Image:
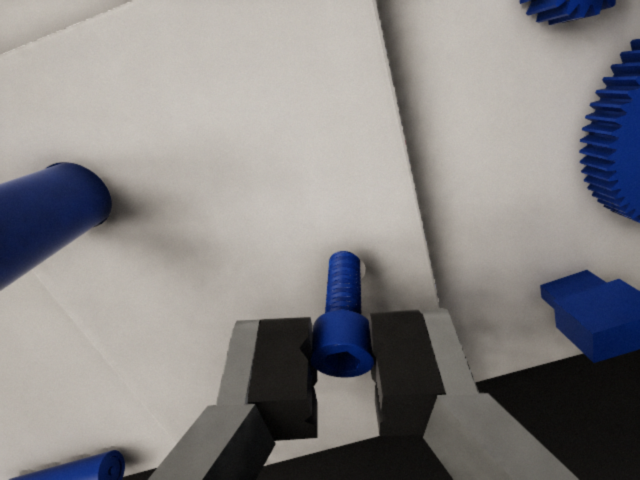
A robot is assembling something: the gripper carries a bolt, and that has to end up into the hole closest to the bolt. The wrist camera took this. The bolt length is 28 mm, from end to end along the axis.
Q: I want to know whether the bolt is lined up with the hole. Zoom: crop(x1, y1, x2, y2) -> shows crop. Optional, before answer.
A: crop(230, 190, 460, 420)
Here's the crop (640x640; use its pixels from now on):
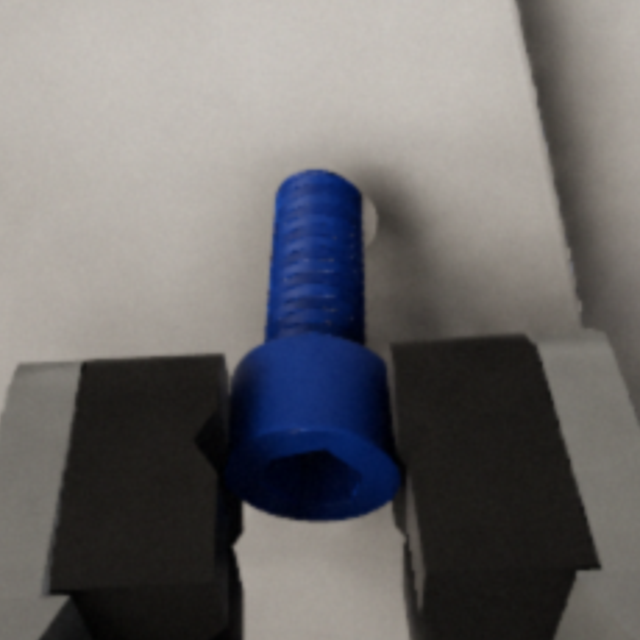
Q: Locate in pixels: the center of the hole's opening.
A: (332, 224)
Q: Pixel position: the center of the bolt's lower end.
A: (318, 199)
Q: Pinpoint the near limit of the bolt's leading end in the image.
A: (308, 167)
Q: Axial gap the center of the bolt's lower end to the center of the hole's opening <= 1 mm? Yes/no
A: no
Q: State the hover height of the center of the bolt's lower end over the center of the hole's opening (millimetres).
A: 7
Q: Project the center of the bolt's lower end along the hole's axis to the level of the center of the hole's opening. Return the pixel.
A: (310, 166)
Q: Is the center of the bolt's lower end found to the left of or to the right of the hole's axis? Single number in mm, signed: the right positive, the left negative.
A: -1
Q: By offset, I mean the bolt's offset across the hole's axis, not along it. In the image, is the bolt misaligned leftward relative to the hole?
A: Yes
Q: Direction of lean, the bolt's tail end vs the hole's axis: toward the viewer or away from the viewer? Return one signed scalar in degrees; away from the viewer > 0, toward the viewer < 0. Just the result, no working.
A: 13
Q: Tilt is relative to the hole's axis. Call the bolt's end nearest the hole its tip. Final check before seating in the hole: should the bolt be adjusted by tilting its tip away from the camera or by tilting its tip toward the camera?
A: It should be adjusted by tilting its tip 13° away from the camera.
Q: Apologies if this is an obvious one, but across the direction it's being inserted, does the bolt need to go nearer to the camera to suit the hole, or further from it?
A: further
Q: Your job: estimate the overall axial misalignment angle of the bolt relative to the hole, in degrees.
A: 17
